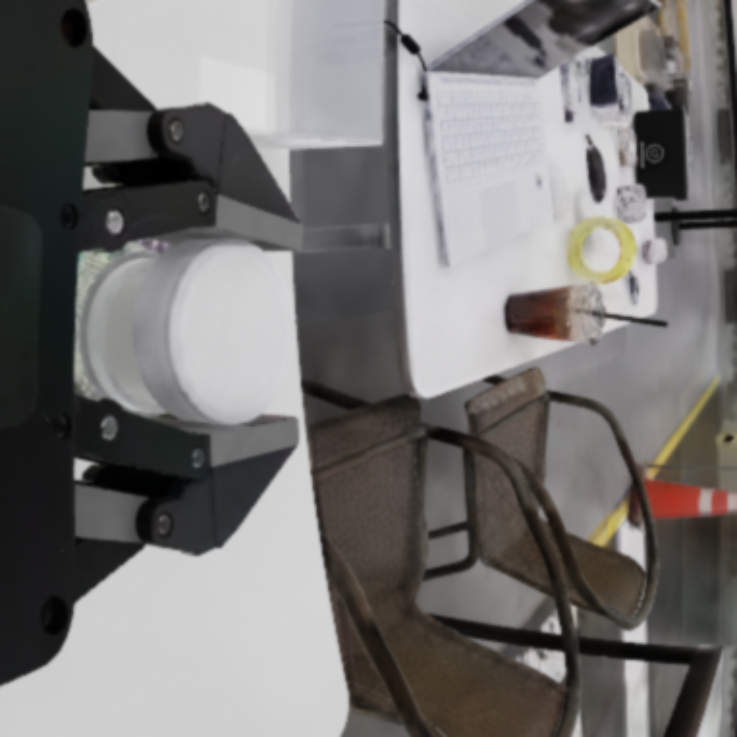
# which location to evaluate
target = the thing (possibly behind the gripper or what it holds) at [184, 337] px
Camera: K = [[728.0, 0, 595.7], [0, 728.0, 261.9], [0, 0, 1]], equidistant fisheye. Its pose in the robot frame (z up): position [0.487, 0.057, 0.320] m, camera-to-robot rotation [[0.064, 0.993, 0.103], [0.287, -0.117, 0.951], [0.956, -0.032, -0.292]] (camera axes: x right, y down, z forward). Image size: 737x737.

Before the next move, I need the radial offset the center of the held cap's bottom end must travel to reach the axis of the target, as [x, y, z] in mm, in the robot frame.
[4.0, 10.2, 0.0]

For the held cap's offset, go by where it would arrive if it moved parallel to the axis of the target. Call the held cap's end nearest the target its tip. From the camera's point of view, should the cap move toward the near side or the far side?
Toward the far side.

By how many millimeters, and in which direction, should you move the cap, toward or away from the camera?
11 mm away from the camera

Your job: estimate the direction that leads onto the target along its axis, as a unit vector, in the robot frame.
[0.00, 0.00, -1.00]

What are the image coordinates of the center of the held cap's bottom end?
(201, 330)

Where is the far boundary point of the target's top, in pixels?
(234, 338)

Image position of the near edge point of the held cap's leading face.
(131, 327)

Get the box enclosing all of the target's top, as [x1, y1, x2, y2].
[128, 263, 234, 409]

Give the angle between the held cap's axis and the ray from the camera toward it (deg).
43 deg

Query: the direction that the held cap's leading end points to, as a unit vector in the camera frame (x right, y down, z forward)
[-0.96, 0.03, 0.28]

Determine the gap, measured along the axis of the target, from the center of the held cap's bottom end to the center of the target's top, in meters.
0.018 m

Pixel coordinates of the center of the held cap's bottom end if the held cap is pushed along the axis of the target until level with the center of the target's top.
(151, 328)

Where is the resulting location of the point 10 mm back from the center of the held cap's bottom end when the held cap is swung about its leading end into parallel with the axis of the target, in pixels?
(232, 331)
